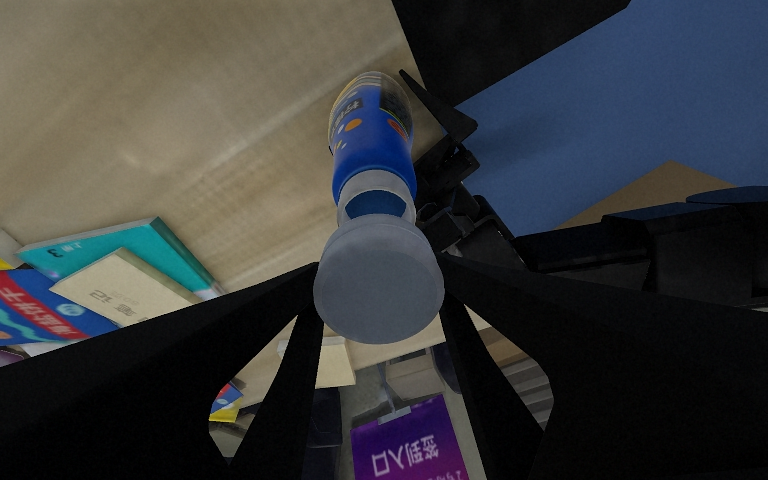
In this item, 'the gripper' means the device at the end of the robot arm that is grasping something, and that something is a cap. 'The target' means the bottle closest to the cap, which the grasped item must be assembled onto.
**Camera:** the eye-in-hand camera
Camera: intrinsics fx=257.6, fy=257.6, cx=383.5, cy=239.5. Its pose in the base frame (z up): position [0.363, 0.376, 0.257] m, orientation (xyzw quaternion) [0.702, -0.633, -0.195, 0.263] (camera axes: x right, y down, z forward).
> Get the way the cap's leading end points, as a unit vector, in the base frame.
[-0.19, -0.03, -0.98]
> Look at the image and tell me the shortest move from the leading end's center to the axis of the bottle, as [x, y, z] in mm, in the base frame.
[3.3, -0.2, 0.0]
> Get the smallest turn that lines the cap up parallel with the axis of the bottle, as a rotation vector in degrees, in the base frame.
[2, -11, 0]
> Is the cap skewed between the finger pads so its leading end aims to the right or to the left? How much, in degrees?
0°
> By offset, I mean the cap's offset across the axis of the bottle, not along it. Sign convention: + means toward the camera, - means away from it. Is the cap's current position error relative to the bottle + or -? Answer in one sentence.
The error is -.
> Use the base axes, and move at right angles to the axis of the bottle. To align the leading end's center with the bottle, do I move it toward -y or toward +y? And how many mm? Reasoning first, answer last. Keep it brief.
Move to the right ≈ 0.7 mm, along [0.16, -0.99, 0.00]
Move further from the camera ≈ -3.2 mm, along [-0.99, -0.16, 0.00]
y: 0.7 × -0.99 + -3.2 × -0.16 = -0.2 mm
Final answer: 0.2 mm -y
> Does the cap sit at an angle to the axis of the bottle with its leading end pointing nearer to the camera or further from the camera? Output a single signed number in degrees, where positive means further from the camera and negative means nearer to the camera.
+11
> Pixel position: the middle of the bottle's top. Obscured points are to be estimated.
(376, 221)
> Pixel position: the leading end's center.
(377, 264)
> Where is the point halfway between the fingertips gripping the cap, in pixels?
(378, 273)
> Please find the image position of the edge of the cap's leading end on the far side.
(380, 307)
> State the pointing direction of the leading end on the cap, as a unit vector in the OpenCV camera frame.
[-0.05, -0.45, 0.89]
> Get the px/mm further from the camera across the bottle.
1.9
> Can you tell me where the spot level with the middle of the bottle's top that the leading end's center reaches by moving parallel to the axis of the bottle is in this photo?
(375, 227)
